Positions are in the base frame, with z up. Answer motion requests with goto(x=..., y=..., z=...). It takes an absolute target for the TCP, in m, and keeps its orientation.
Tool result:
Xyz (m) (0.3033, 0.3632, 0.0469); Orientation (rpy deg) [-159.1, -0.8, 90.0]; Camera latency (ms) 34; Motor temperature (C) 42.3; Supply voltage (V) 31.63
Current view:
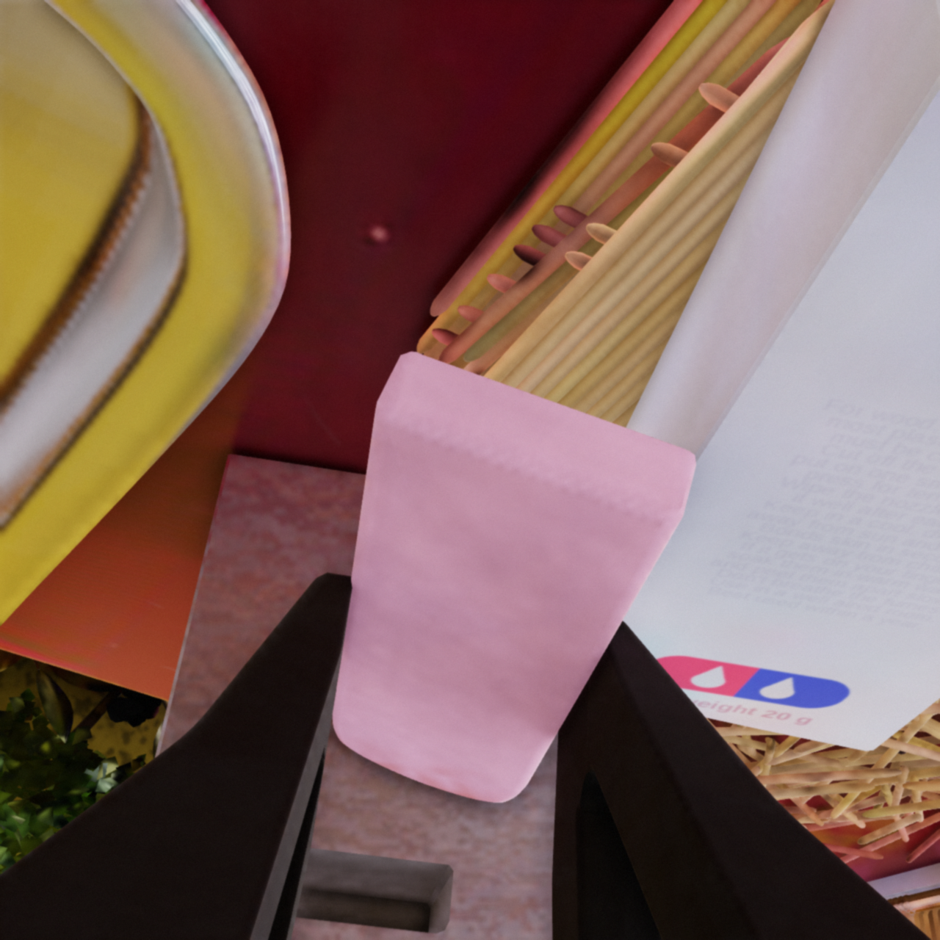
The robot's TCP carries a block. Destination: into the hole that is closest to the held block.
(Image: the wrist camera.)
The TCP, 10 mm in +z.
goto(x=0.3033, y=0.3632, z=0.0569)
